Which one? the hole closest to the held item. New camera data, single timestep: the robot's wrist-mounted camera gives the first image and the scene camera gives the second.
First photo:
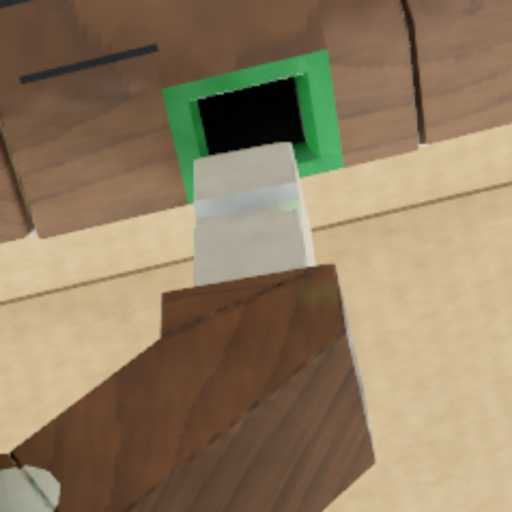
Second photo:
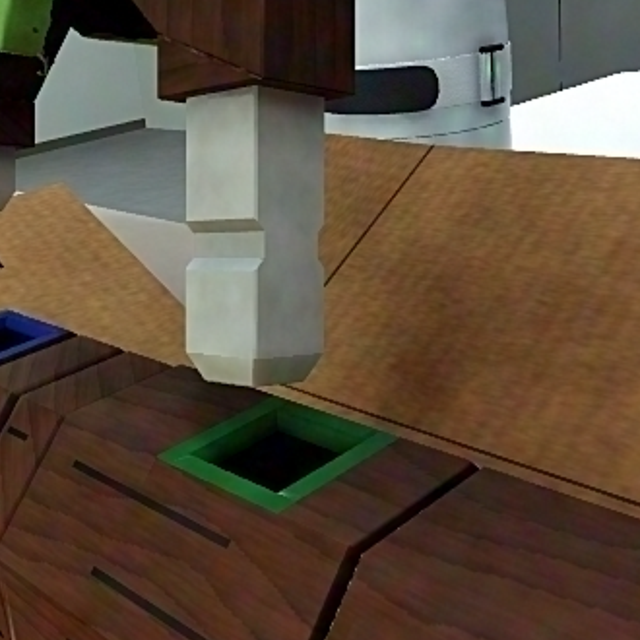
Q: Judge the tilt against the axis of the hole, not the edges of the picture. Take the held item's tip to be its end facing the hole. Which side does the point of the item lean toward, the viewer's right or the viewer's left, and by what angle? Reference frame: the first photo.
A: The viewer's right, 7°
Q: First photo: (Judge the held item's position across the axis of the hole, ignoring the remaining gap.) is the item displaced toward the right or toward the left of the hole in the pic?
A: toward the left
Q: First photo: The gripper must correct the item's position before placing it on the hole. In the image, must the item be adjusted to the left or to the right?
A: To the right
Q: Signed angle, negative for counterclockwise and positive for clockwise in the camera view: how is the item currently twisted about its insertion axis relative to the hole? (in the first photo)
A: -2°
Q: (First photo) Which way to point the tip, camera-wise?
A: Toward the camera.
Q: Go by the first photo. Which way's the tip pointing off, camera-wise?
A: Away from the camera.
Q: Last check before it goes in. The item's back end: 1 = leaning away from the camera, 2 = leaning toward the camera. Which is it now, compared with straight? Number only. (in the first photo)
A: 2
